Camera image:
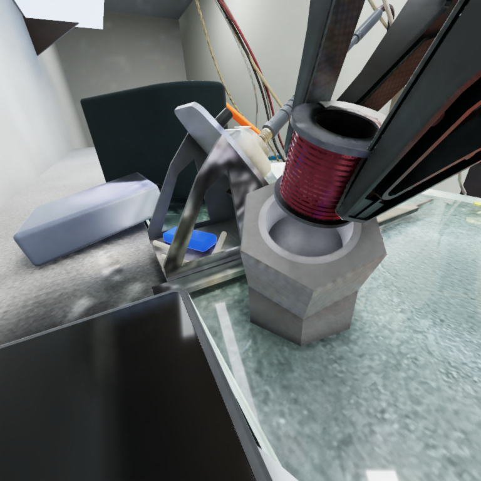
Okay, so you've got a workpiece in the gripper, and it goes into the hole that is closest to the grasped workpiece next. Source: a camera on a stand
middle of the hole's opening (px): (307, 219)
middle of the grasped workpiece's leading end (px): (315, 197)
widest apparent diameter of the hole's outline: 89 px
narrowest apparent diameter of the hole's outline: 68 px
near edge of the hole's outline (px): (300, 255)
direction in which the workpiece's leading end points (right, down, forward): [-0.08, 0.64, 0.76]
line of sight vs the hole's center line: 38°
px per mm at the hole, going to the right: 2.8
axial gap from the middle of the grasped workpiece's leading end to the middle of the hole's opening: 0.007 m
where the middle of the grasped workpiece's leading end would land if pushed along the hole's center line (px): (312, 210)
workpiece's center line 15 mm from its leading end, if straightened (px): (322, 162)

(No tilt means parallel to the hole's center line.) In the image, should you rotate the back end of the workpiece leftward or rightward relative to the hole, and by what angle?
Leftward, 9°

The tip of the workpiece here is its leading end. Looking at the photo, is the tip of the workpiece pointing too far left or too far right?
It's pointing too far left.

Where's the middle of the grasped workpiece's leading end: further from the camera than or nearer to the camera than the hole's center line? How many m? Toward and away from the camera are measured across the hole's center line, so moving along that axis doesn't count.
0.005 m further

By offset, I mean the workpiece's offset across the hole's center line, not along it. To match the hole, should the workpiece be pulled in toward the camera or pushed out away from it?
Pulled in

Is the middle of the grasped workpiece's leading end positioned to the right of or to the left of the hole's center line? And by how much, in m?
0.001 m right

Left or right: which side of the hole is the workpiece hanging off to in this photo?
right

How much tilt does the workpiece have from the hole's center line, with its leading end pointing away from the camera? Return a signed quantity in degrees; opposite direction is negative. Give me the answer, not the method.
-10

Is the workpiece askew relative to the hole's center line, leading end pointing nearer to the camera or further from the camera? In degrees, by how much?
10° nearer
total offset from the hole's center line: 0.005 m
